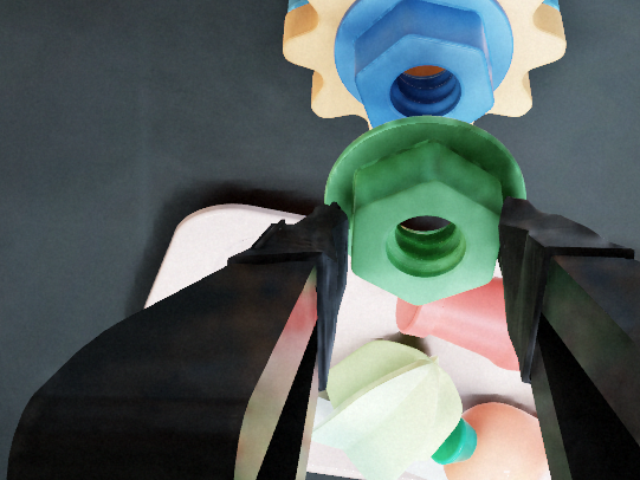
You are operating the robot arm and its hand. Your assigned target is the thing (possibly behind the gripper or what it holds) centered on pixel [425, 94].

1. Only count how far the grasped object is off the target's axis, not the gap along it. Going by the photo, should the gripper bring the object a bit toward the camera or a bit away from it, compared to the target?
A bit toward the camera, 3 mm.

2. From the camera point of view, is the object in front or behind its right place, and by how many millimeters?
Behind, 3 mm

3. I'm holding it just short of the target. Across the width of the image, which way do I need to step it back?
To the right.

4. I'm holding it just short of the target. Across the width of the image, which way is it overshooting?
To the left.

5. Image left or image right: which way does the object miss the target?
Image left

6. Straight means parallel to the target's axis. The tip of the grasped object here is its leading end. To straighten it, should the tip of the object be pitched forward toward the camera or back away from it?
The tip should be pitched forward toward the camera.

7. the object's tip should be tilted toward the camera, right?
yes
